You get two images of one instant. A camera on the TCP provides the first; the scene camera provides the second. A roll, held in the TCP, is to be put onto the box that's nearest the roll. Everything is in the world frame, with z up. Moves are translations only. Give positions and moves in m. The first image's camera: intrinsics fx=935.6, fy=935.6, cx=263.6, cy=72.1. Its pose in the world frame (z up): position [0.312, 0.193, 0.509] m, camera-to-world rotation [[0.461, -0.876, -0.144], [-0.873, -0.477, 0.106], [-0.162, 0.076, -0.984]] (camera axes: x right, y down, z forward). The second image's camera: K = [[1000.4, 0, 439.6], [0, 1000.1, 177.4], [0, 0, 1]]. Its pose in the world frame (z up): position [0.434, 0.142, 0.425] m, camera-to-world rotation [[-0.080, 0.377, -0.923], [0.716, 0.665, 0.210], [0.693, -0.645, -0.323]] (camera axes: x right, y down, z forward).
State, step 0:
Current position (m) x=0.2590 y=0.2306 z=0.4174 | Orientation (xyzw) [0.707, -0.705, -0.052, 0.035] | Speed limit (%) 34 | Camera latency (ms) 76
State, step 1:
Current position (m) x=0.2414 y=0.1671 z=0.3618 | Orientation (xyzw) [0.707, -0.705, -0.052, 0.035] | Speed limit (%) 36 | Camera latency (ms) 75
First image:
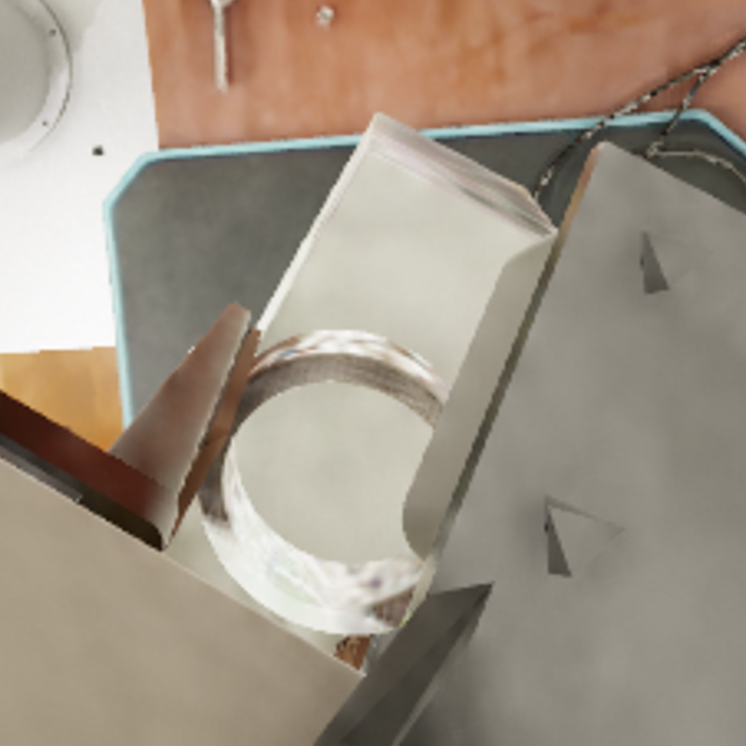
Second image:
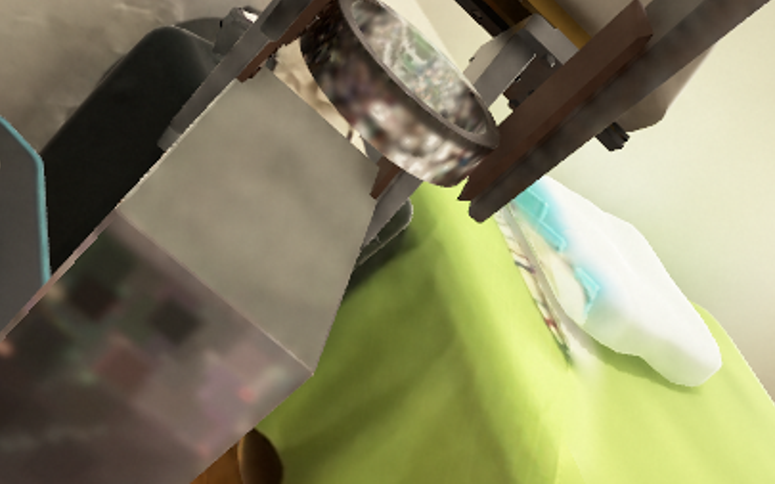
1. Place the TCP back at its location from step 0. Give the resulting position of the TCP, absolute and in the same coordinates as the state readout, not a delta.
x=0.2590 y=0.2306 z=0.4174

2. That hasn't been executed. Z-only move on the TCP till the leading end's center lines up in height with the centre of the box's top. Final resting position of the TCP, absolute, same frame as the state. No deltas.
x=0.2414 y=0.1671 z=0.3305

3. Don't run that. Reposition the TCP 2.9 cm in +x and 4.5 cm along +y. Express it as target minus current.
x=0.0290 y=0.0450 z=0.0000
